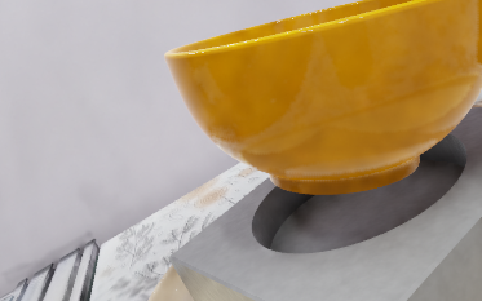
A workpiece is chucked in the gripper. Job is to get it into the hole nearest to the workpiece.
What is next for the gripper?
Swing the workpiece's tail end 17° to the left, pivoting on its leading end. Move the workpiece 5.0 mm away from the viewer. Then push it straight in.

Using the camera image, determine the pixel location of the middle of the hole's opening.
(347, 185)

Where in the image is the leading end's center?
(340, 166)

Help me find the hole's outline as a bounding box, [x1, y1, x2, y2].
[252, 129, 466, 253]

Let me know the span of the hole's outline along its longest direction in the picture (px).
229

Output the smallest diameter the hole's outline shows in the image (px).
96

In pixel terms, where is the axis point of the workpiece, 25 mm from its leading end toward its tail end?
(327, 104)

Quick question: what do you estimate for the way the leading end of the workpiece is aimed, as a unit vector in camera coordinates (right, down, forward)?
[0.24, 0.96, 0.14]

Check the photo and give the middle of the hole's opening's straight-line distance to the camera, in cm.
20.2 cm

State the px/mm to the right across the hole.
2.6

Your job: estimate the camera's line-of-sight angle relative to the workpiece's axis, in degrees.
70

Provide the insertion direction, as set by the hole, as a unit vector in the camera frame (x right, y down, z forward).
[0.51, 0.86, 0.08]

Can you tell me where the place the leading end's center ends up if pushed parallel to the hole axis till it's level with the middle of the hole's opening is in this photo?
(352, 188)
